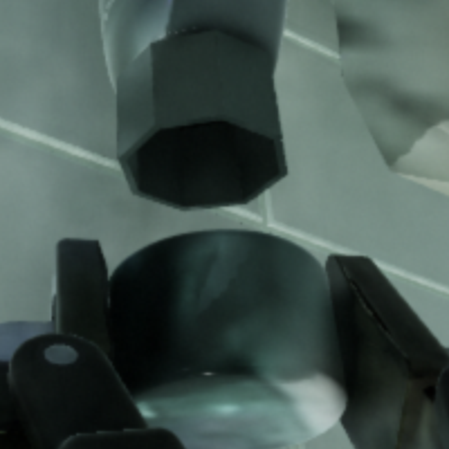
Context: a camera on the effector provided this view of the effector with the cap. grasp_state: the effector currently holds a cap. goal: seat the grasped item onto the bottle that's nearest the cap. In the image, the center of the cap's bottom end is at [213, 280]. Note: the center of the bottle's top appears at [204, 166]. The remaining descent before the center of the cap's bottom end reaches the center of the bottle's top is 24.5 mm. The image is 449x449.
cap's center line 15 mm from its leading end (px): [222, 366]
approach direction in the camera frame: [0.06, -0.79, 0.61]
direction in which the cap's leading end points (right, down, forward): [0.05, -0.79, 0.61]
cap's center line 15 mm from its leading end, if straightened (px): [221, 366]
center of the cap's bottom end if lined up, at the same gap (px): [214, 287]
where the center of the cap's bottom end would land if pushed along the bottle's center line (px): [203, 159]
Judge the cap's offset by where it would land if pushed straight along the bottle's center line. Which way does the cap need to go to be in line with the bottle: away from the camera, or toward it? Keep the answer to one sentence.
It needs to go away from the camera.
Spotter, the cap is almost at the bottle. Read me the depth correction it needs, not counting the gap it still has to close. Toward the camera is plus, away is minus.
-3 mm
